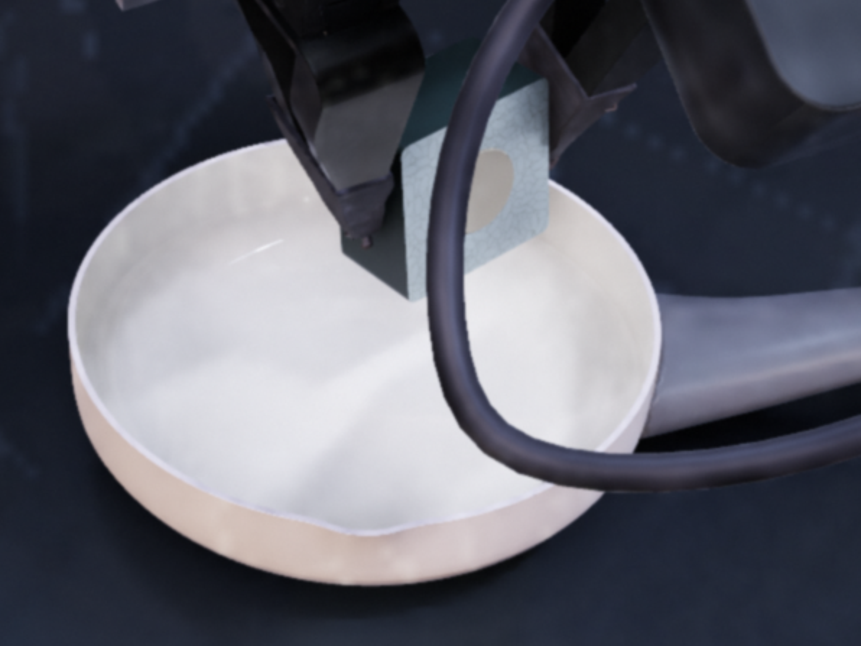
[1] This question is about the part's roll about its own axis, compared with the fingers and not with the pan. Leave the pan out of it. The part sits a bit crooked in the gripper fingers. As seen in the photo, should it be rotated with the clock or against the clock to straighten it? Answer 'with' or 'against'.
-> with
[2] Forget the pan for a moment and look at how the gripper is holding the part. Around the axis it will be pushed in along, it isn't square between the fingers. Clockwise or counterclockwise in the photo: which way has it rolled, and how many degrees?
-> counterclockwise, 9 degrees
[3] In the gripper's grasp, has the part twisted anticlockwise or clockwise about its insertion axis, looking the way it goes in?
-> Anticlockwise
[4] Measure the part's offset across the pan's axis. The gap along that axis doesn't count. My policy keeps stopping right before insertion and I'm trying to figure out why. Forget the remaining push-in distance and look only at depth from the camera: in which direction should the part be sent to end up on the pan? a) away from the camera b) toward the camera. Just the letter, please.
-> b
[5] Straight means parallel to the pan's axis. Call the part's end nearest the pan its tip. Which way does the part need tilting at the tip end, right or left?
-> Left
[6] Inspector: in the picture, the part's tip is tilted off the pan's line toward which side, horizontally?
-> Right
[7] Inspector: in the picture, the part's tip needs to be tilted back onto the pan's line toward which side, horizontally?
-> Left
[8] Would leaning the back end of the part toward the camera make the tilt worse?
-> No
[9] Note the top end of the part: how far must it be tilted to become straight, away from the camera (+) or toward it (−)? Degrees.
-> -2°
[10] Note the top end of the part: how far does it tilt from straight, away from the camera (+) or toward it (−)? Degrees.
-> 2°
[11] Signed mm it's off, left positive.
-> -16.1 mm
